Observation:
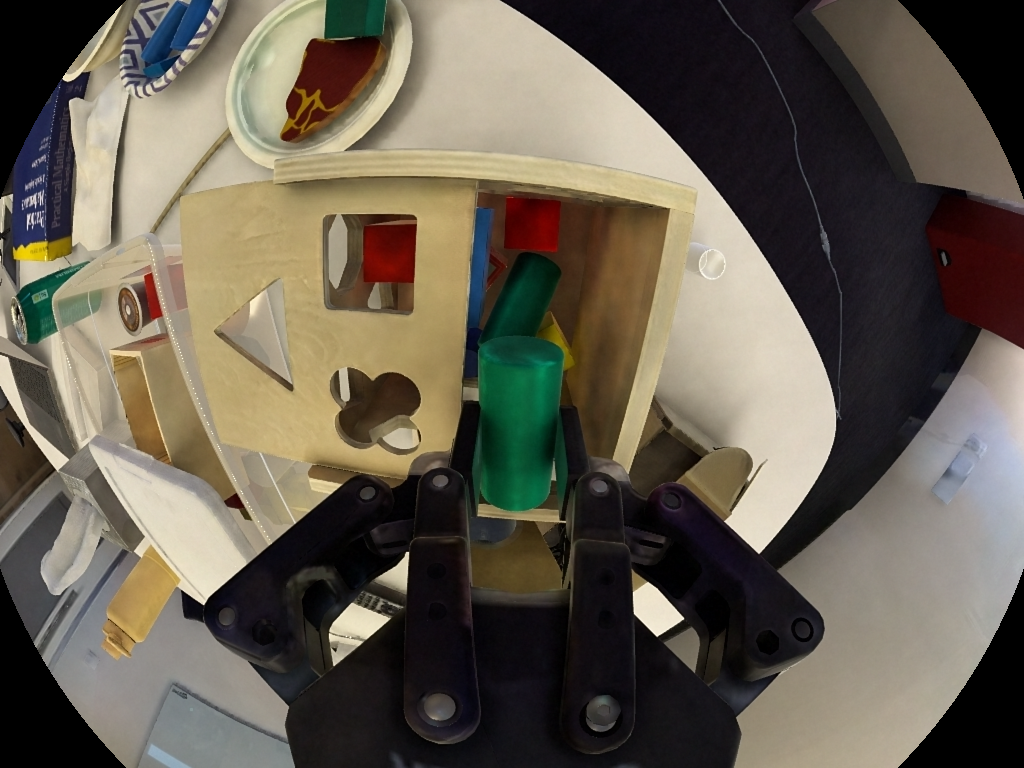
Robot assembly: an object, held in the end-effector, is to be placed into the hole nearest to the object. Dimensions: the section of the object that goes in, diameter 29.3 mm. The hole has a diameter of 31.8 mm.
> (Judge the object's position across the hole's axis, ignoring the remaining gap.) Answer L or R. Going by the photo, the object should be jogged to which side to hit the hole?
L

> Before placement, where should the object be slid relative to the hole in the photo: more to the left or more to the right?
It should be slid more to the left.

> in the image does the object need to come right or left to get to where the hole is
left

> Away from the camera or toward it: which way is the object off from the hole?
toward

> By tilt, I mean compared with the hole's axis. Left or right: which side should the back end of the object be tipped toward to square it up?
Right
